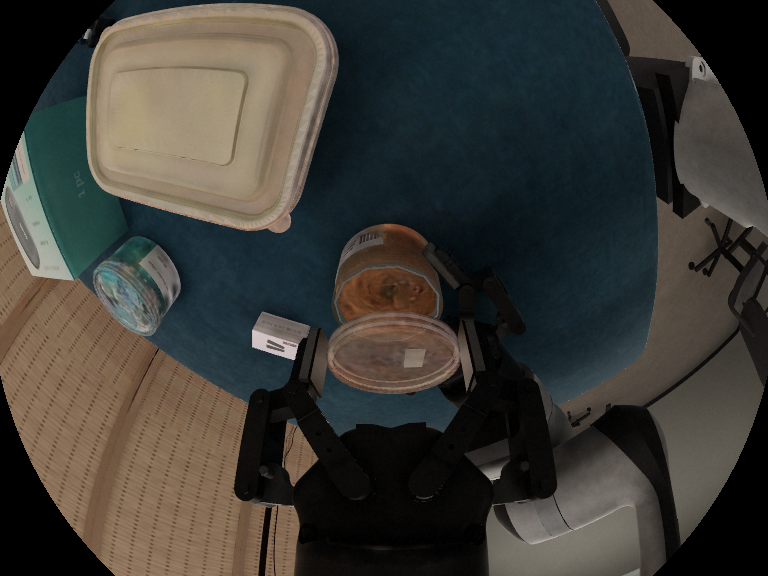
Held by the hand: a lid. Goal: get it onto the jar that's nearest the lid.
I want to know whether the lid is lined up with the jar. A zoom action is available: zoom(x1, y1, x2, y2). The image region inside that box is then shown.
zoom(310, 210, 530, 430)
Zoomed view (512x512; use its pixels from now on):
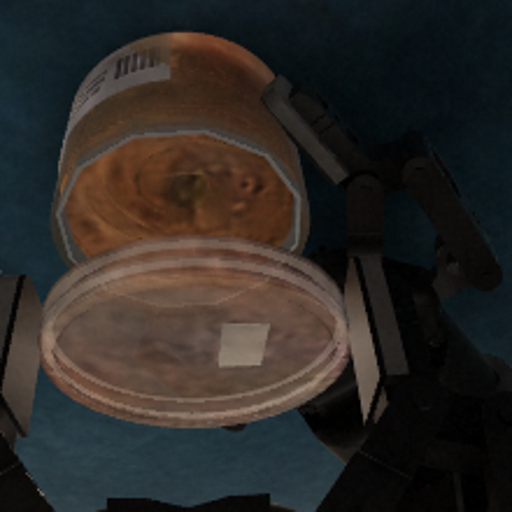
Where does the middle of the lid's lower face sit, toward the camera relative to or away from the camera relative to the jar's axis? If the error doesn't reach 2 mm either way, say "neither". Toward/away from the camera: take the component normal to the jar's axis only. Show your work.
Leading end at (194, 332), jar at (180, 230)
Gap along the axis ≈ 36.7 mm
Pushed straight on, it lands at (192, 241)
Its miss has a component of 11.0 px away from the camera
Scale that way ≈ 2.2 px/mm
Offset = 11.0 / 2.2 = 5.0 mm
Answer: Away
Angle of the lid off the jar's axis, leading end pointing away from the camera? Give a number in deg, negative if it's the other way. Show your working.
If it were straight, the lid would be seen about 54° from end-on
It's seen about 58° from end-on
Its tail end leans 58 - 54 = 4° away from the camera, so its leading end points toward the camera
Answer: -4
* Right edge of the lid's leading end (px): (343, 327)
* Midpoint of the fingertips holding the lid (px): (190, 276)
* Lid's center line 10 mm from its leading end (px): (194, 362)
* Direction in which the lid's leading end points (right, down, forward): [0.01, -0.70, 0.71]
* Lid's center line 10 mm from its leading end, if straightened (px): (195, 361)
